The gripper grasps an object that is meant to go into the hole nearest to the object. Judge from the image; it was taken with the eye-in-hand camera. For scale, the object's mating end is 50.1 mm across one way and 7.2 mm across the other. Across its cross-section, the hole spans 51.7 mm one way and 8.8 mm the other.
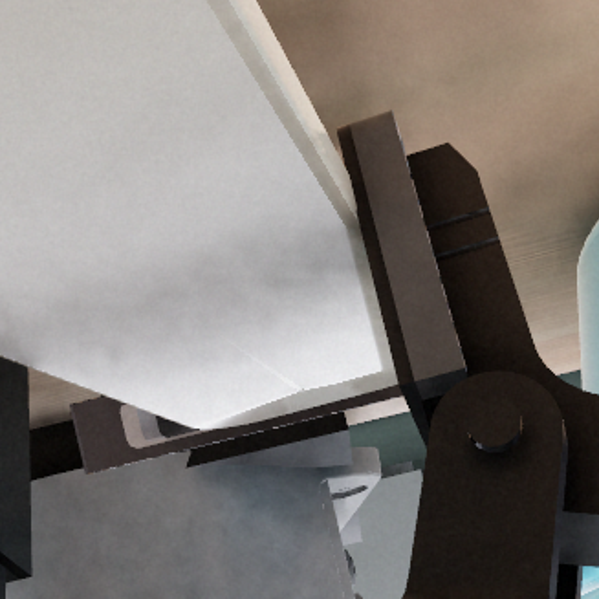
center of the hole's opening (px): (255, 394)
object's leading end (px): (319, 388)
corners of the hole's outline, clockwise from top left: (135, 404), (368, 345), (378, 385), (144, 443)
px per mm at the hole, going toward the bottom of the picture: 4.7
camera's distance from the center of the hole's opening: 26.4 cm
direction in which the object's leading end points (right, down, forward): [0.29, 0.22, 0.93]
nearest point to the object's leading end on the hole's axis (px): (249, 395)
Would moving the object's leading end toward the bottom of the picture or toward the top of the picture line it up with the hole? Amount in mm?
down, 1.3 mm
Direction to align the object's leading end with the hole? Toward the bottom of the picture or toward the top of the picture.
down
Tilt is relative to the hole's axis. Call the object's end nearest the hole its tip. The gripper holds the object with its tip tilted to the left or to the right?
The tip is tilted to the right.
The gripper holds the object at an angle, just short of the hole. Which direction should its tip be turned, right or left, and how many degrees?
Left, 9.2 degrees
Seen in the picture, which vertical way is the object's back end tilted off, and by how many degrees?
Up, 7.4°
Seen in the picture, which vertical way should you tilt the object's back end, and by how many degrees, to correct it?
Down, 7.4°
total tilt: 11.9°
